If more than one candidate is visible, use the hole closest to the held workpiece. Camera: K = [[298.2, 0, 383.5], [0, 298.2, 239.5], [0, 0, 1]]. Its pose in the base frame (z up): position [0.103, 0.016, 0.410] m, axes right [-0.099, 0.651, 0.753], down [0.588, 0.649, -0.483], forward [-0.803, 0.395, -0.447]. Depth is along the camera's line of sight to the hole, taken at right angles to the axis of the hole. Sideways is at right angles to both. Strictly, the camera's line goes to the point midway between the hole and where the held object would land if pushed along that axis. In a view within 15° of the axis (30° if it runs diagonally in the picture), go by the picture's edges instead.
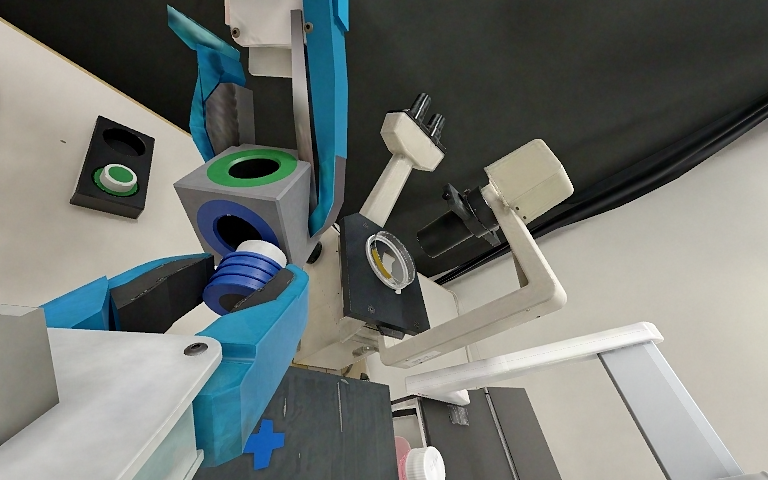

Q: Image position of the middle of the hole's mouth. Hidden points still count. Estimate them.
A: (238, 237)
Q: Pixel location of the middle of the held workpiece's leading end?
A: (262, 255)
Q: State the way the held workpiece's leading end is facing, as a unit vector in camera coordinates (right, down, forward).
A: [0.04, -0.70, 0.71]
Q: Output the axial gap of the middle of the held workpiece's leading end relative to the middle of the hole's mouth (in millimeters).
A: 4.1 mm
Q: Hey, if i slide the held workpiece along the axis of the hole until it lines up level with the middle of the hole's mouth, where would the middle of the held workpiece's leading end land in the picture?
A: (265, 251)
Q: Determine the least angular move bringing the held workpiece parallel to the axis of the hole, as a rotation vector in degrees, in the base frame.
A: [-1, 3, -10]
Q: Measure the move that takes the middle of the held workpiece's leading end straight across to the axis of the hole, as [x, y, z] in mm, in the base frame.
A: [-1.2, -19.0, -6.0]
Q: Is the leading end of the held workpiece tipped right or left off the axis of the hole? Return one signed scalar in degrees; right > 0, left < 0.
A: -10
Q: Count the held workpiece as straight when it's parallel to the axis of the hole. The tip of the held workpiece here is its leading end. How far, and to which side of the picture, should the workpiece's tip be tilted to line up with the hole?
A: 10° to the right
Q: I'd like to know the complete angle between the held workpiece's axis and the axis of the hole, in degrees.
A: 11°
